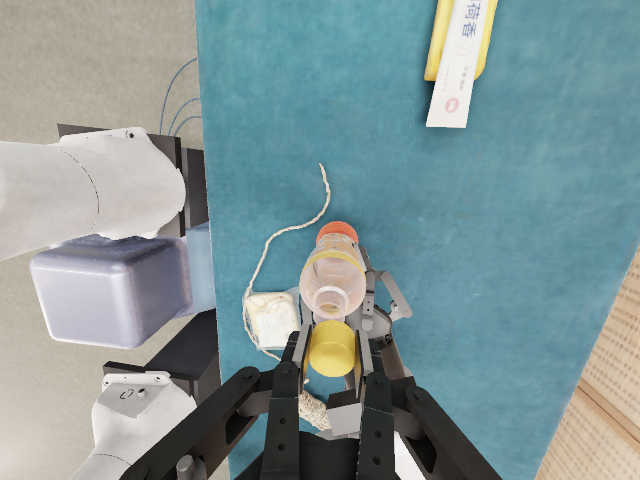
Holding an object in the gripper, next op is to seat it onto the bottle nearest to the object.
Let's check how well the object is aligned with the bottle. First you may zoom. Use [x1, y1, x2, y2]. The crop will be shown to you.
[280, 280, 380, 380]
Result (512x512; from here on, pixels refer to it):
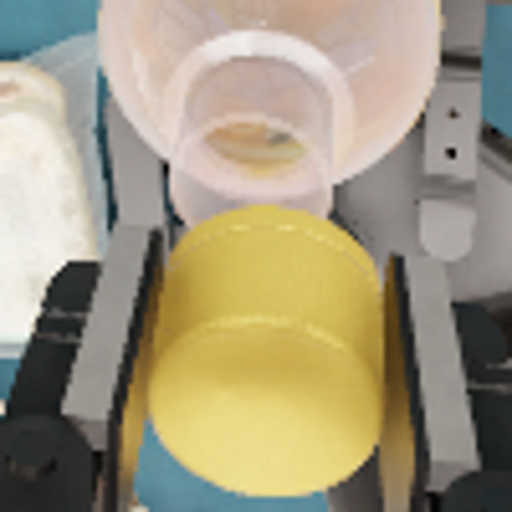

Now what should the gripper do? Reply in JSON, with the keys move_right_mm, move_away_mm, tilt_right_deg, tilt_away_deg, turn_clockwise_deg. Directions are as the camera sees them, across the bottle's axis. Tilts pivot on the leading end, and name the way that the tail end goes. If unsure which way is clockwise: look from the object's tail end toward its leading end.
{"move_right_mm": -4.2, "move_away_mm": -4.0, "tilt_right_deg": 0, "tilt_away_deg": -5, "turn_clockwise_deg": 0}
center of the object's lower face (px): (271, 295)
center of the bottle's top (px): (250, 186)
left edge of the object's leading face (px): (162, 283)
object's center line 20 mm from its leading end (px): (263, 414)
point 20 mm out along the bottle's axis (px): (242, 270)
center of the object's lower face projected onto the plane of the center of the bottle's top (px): (276, 211)
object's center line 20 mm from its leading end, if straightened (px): (265, 403)
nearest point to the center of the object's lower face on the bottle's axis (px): (243, 267)
